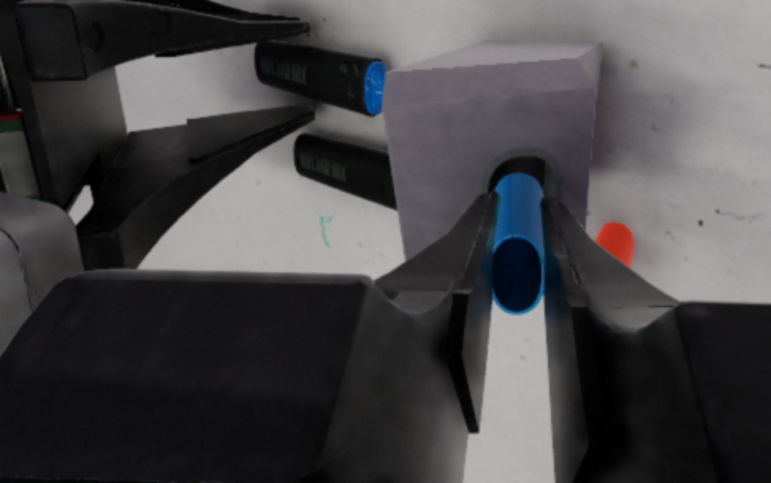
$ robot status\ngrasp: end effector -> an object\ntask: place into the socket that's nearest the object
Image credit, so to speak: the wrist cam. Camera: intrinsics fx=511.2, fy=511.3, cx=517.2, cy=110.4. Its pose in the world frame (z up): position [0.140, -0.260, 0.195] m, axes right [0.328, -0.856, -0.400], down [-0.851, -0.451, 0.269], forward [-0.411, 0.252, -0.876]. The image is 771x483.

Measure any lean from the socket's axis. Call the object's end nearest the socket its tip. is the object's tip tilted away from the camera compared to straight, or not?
yes

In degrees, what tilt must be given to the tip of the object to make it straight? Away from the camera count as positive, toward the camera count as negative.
-9°

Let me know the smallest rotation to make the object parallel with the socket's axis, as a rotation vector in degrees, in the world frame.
[13, -3, -2]

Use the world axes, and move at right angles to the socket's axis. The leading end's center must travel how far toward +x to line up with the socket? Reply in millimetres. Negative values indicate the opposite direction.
+2.1

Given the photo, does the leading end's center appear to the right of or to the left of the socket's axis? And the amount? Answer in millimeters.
left, 1.9 mm

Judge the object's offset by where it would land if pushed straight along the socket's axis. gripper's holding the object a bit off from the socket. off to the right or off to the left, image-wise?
to the left

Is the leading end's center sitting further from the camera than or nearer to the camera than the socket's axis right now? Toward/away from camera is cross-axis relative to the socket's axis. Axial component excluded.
further

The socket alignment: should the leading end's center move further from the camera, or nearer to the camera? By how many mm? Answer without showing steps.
nearer, 1.3 mm

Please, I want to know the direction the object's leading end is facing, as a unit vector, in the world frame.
[-0.05, 0.38, -0.92]

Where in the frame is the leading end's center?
(518, 210)

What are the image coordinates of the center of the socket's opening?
(521, 198)

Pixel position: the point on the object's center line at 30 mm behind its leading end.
(516, 274)

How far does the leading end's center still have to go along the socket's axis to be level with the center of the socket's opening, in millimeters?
3.5 mm

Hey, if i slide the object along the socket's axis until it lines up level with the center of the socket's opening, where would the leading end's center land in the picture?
(516, 203)
